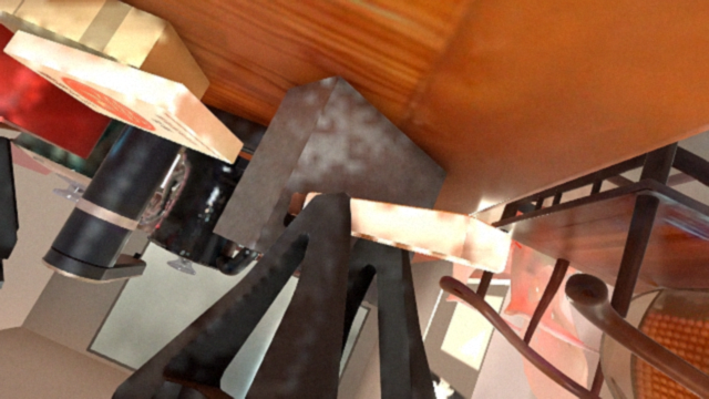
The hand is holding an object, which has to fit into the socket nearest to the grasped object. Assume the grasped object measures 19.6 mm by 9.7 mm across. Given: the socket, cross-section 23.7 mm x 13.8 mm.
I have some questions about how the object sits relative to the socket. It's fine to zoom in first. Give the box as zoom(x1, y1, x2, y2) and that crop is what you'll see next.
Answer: zoom(180, 60, 490, 370)
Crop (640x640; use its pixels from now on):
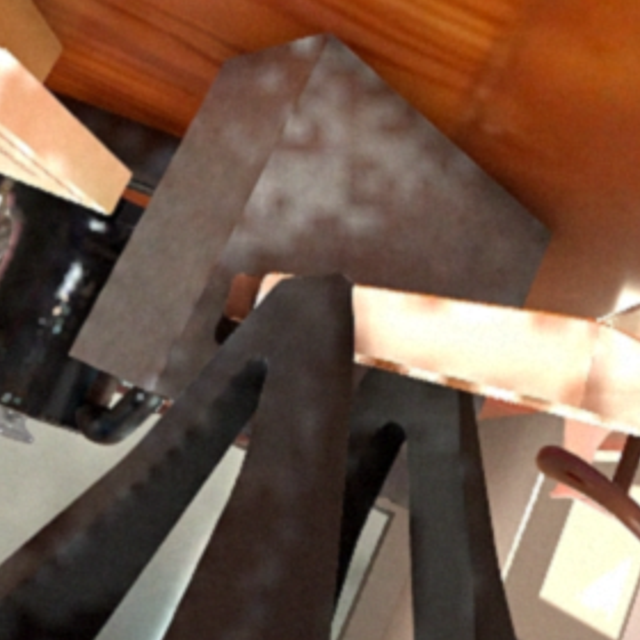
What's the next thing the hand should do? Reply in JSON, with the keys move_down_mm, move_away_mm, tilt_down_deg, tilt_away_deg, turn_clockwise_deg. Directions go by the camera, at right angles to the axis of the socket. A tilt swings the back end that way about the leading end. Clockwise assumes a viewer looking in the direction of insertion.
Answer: {"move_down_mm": 4.0, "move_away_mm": 5.5, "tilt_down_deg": 0, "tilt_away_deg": -1, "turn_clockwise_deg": 10}
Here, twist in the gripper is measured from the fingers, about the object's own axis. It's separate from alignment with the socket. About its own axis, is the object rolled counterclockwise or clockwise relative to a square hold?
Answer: counterclockwise
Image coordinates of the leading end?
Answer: [269, 307]
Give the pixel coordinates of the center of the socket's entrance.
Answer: [277, 332]
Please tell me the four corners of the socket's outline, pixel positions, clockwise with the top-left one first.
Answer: [244, 269], [338, 326], [308, 392], [209, 340]
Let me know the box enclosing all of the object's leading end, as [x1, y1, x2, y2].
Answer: [220, 275, 315, 344]
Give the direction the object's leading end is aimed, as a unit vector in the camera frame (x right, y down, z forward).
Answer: [-0.63, -0.09, 0.77]
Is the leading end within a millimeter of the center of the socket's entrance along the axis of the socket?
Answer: no
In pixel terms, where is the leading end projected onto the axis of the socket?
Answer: [289, 335]
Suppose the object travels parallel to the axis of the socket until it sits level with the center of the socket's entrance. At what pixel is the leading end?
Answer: [257, 305]
